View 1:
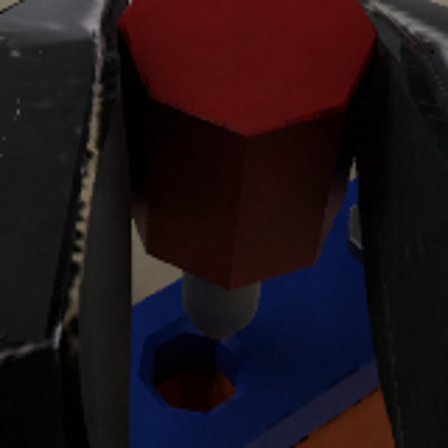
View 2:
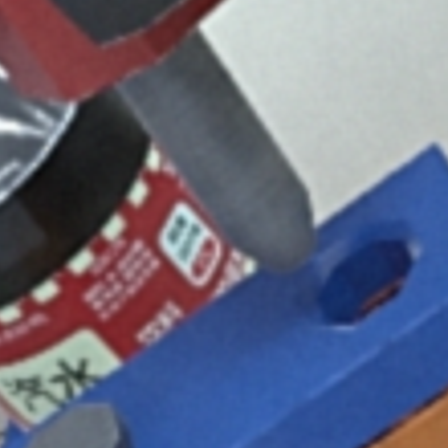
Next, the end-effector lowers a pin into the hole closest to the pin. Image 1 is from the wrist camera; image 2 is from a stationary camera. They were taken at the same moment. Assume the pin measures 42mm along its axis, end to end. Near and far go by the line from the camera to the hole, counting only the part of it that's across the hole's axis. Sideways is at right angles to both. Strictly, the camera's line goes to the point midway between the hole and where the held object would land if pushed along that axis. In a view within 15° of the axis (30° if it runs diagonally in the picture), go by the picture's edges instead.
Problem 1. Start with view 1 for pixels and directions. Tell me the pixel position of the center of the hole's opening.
[194, 365]

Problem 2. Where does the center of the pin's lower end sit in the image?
[217, 319]

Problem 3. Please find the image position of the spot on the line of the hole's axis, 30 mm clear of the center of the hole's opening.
[209, 147]

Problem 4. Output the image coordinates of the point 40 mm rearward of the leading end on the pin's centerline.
[246, 44]

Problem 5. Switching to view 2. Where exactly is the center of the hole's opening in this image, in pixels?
[357, 273]

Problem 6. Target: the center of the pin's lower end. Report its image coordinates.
[295, 257]

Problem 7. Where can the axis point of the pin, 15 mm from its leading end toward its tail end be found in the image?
[186, 98]

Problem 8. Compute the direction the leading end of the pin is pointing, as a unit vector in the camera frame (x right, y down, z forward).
[0.51, 0.75, 0.42]

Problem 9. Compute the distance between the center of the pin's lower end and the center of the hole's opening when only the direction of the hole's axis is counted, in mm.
4.6 mm

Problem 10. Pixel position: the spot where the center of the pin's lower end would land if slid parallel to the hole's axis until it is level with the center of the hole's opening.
[329, 297]

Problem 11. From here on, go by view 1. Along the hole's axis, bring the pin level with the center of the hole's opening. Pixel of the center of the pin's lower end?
[215, 348]

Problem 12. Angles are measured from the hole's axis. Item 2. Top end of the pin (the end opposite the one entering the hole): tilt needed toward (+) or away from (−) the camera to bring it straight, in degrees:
-7.5°

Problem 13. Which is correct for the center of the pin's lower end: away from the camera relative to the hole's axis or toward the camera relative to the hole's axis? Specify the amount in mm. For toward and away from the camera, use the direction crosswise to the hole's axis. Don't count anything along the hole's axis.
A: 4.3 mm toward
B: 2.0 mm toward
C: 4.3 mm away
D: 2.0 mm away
D

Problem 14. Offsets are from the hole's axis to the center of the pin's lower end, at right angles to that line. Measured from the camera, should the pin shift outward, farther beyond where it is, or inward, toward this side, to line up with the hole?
Inward

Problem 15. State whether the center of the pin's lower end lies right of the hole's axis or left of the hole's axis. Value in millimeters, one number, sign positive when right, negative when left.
1.8

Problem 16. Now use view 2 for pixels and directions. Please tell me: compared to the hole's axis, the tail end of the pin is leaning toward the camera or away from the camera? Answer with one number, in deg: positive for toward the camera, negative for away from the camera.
-5.2

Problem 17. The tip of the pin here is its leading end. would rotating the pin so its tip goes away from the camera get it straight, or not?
yes
